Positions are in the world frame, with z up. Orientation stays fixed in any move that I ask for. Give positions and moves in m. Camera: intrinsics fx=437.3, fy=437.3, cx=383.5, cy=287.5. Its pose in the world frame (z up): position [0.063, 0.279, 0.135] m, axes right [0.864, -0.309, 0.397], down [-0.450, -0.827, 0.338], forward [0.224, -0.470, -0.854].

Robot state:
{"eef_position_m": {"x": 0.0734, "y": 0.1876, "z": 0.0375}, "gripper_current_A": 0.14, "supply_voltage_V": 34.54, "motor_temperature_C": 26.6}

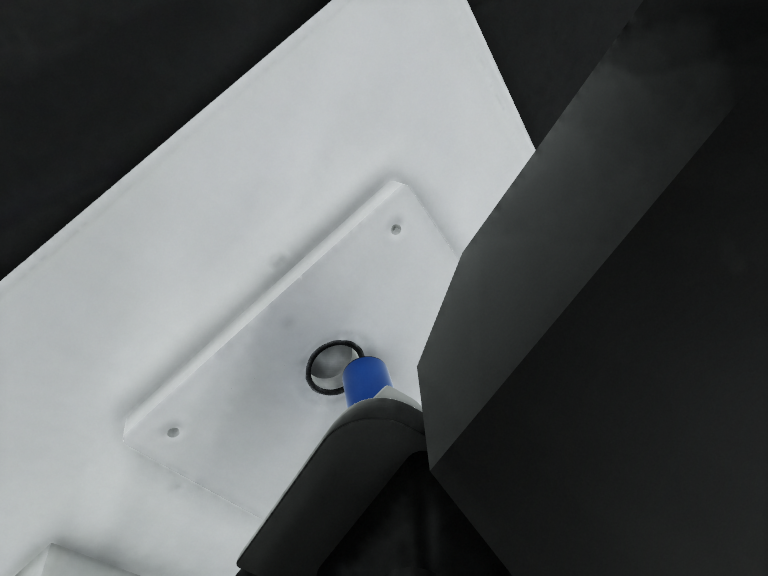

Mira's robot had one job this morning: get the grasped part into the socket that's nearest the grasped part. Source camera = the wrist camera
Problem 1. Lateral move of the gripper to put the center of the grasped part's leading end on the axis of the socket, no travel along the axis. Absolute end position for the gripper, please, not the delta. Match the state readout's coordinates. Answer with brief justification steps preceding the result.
Now at {"x": 0.0734, "y": 0.1876, "z": 0.0375}
Move by {"x": -0.0076, "y": 0.0063, "z": 0.0000}
x: 0.0734 - 0.0076 = 0.0658
y: 0.1876 + 0.0063 = 0.1939
z: 0.0375 + 0.0000 = 0.0375
So: {"x": 0.0658, "y": 0.1939, "z": 0.0375}
